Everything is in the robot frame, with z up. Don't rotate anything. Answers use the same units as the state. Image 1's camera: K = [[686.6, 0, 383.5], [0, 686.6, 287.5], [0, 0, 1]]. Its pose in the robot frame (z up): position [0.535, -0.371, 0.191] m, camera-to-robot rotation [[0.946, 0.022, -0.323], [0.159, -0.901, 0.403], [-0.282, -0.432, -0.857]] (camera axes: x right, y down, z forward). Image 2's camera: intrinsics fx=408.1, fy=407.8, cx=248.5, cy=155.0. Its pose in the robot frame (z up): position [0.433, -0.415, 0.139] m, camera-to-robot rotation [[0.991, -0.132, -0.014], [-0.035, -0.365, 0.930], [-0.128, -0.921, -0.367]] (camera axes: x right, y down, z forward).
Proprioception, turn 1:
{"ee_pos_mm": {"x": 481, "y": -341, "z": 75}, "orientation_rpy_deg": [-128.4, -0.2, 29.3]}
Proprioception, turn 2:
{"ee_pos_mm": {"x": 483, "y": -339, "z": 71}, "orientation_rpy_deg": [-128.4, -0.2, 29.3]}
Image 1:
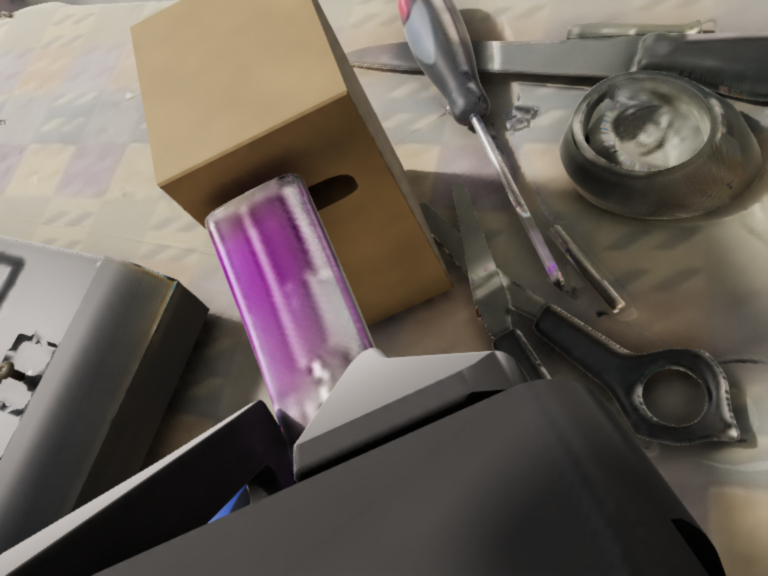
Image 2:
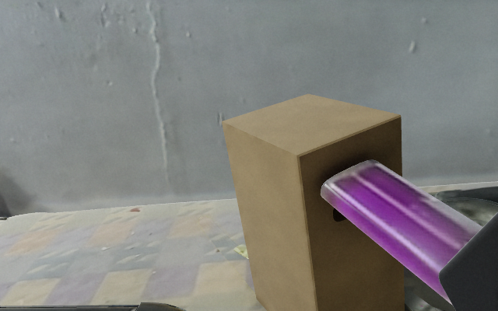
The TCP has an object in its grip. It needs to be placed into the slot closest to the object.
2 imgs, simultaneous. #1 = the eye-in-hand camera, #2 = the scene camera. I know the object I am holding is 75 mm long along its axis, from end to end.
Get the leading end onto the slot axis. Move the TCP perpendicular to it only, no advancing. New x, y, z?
{"x": 491, "y": -335, "z": 58}

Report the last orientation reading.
[-128.4, -0.2, 29.3]

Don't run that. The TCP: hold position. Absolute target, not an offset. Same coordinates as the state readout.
{"x": 483, "y": -339, "z": 71}

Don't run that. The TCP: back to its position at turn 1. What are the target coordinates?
{"x": 481, "y": -341, "z": 75}
